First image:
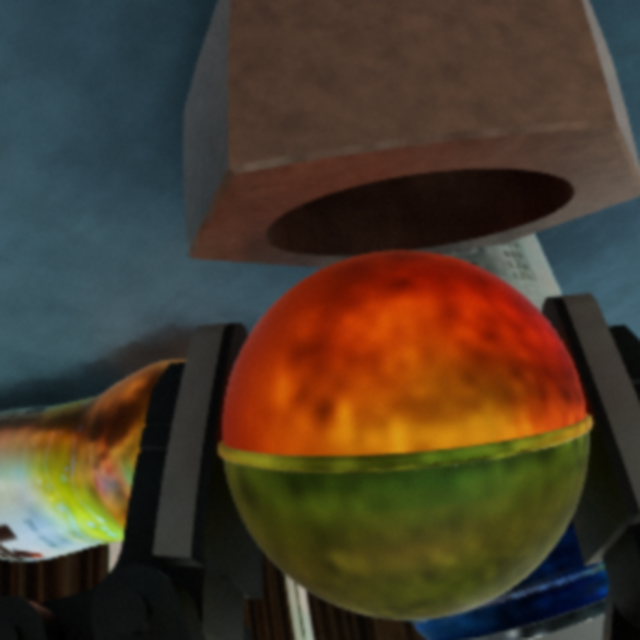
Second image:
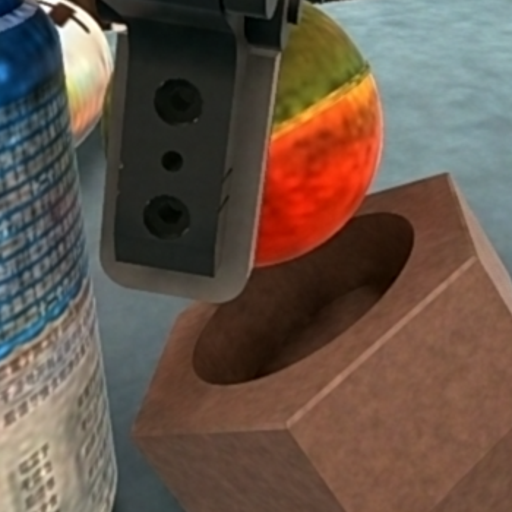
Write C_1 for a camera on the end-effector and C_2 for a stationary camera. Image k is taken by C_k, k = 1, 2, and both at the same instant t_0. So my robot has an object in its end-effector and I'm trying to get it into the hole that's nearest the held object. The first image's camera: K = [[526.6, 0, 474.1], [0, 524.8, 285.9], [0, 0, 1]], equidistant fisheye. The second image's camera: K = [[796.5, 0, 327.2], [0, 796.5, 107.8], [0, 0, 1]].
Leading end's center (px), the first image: (392, 256)
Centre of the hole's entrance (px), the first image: (421, 221)
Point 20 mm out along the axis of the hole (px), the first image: (442, 355)
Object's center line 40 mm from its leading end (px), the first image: (416, 542)
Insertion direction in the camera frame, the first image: [-0.16, -0.98, 0.09]
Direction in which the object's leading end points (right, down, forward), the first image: [-0.09, -0.98, 0.17]
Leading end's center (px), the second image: (306, 245)
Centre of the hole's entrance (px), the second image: (301, 290)
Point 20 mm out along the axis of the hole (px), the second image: (241, 200)
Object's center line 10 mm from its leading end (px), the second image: (281, 197)
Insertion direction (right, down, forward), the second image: [0.51, 0.83, 0.22]
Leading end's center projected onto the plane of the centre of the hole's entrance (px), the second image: (321, 267)
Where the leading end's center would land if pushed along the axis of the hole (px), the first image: (387, 220)
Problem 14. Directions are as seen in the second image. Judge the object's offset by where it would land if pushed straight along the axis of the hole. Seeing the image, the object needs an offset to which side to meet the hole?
The left
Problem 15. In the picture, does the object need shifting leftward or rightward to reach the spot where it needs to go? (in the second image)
It needs shifting leftward.
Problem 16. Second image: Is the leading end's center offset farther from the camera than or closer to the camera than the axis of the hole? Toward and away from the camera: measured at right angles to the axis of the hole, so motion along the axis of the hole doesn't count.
Farther
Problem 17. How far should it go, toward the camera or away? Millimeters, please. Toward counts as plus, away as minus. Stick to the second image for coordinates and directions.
+3.5 mm
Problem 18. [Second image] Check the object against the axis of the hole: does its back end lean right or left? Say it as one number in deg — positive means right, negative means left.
5
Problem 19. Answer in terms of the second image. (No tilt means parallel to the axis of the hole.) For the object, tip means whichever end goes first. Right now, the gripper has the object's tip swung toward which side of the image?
Left
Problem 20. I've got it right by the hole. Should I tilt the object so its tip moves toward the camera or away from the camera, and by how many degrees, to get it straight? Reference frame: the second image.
Tip away from the camera, 3°
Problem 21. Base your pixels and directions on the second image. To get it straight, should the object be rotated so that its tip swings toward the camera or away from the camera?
Away from the camera
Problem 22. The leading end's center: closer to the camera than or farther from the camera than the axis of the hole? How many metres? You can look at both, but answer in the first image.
Closer, 0.0040 m
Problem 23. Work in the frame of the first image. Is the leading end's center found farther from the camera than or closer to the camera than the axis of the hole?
Closer
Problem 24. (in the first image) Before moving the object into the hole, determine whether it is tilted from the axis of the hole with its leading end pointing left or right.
Right
